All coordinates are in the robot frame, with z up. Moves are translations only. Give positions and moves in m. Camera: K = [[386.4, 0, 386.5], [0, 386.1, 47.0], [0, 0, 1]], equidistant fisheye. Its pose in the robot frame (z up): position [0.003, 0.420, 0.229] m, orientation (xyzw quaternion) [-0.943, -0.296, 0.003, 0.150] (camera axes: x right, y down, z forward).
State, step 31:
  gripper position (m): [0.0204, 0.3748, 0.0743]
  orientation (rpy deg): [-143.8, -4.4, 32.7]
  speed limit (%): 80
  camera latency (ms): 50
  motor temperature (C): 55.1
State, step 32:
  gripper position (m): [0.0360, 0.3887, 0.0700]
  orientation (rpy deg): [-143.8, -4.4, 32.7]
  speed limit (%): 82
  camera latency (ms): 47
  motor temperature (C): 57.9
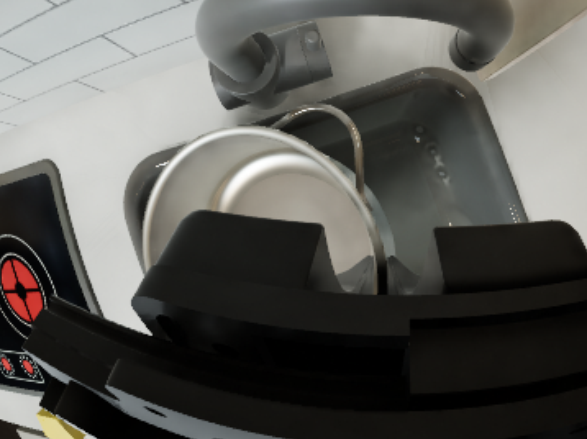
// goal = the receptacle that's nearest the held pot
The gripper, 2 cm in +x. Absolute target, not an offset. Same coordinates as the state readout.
[0.0560, 0.3887, 0.0700]
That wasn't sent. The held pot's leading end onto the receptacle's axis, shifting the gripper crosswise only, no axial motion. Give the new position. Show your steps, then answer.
Now at [0.0360, 0.3887, 0.0700]
Move by [0.0192, 0.0002, 0.0000]
x: 0.0360 + 0.0192 = 0.0552
y: 0.3887 + 0.0002 = 0.3889
z: 0.0700 + 0.0000 = 0.0700
So: [0.0552, 0.3889, 0.0700]
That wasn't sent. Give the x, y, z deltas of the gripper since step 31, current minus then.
[0.0156, 0.0139, -0.0043]
